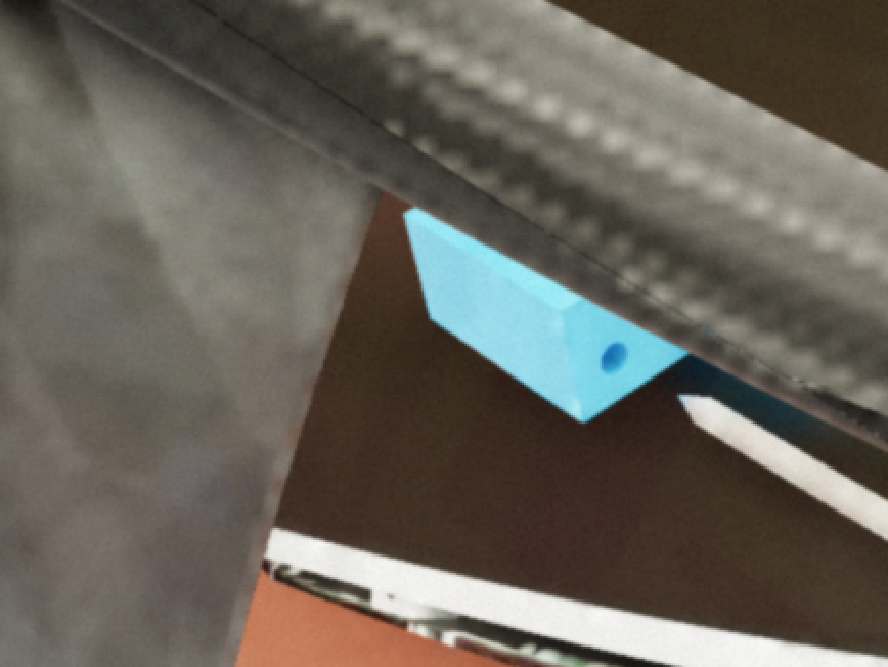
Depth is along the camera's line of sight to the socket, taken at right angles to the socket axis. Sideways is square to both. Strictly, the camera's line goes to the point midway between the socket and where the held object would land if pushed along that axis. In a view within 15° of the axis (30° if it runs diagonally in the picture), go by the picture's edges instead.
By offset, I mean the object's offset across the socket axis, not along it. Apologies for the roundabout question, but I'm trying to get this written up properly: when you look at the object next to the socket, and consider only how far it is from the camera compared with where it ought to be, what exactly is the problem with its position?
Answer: It's too far from the camera
